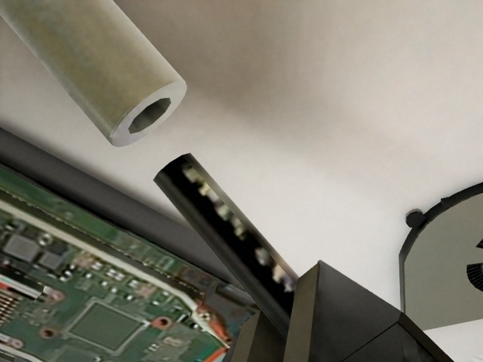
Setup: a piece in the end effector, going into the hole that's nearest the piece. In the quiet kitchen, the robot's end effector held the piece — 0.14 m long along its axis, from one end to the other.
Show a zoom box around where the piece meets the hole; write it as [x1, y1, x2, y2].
[60, 10, 350, 300]
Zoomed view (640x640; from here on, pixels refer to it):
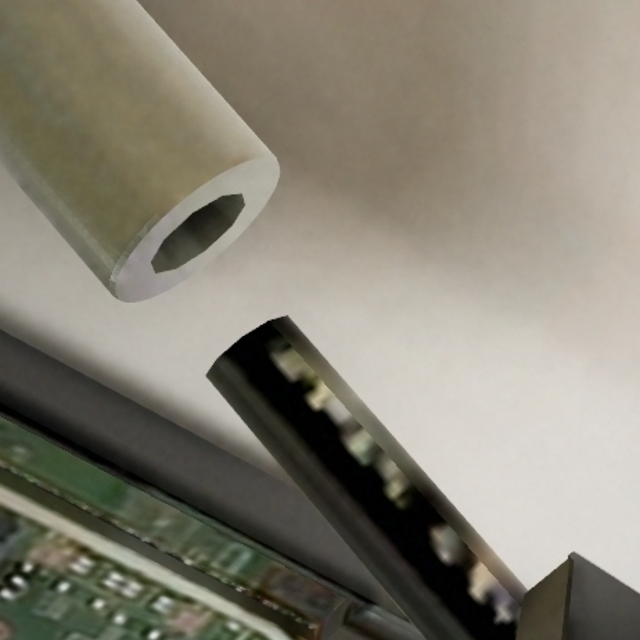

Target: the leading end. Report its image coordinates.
(247, 345)

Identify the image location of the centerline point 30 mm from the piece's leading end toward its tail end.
(451, 583)

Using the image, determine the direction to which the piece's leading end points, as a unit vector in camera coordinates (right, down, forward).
[-0.66, -0.75, 0.09]

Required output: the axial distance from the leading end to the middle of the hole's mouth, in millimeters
10.9 mm

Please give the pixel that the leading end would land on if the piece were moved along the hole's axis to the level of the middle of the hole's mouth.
(175, 263)

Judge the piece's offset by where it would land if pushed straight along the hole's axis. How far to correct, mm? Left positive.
-3.7 mm

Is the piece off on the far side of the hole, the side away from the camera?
Yes
